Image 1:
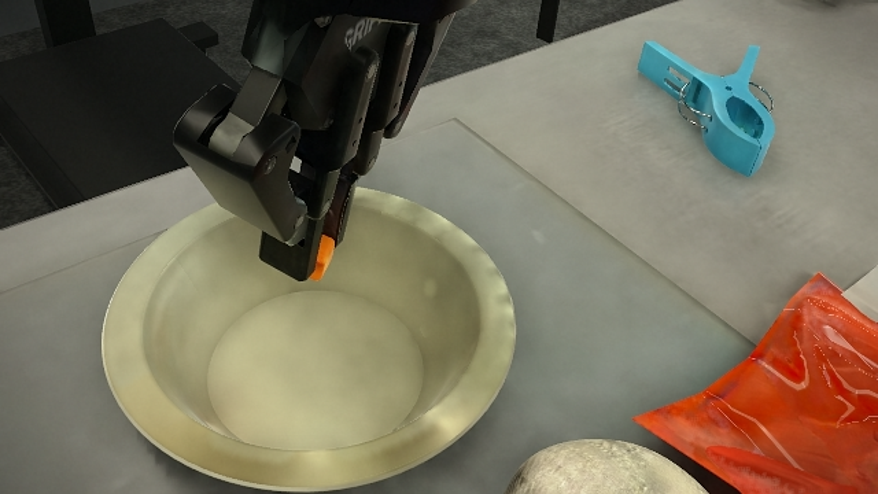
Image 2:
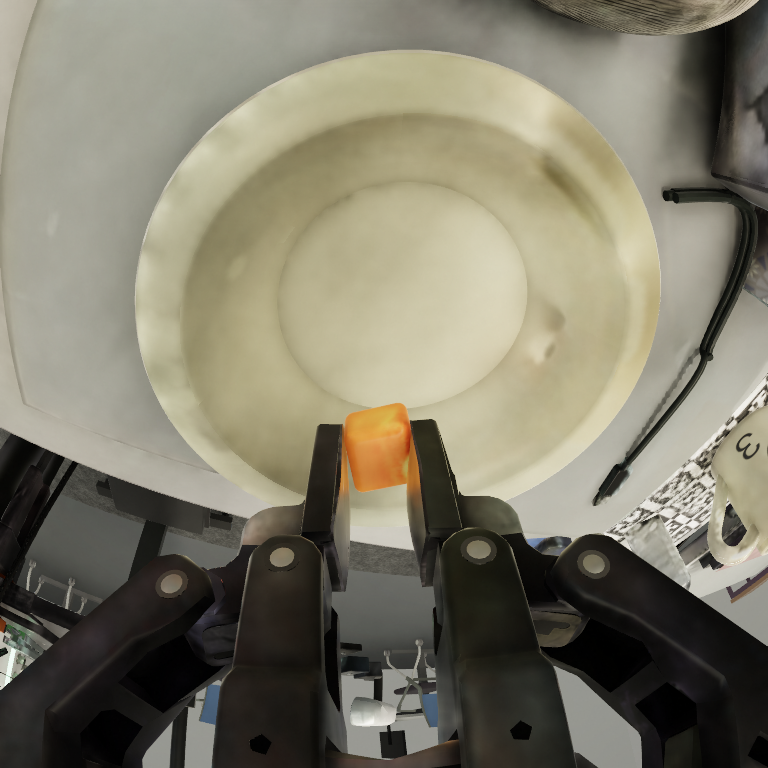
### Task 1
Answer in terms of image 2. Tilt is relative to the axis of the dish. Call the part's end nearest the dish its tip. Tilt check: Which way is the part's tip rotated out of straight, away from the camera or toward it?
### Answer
The tip is rotated 5° away from the camera.
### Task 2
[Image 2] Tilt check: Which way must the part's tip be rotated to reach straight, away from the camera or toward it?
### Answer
The tip must be rotated 5° toward the camera.
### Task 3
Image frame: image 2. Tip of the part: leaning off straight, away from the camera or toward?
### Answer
Away
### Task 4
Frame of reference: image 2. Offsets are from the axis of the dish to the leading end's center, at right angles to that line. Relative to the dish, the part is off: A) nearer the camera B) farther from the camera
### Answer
B
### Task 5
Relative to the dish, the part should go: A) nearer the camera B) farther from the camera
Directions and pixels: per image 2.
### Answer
A
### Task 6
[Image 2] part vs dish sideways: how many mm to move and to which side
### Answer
13.9 mm, right
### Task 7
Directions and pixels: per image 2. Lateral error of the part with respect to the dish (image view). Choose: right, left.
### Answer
Left
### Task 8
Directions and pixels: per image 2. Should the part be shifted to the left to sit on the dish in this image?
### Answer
No
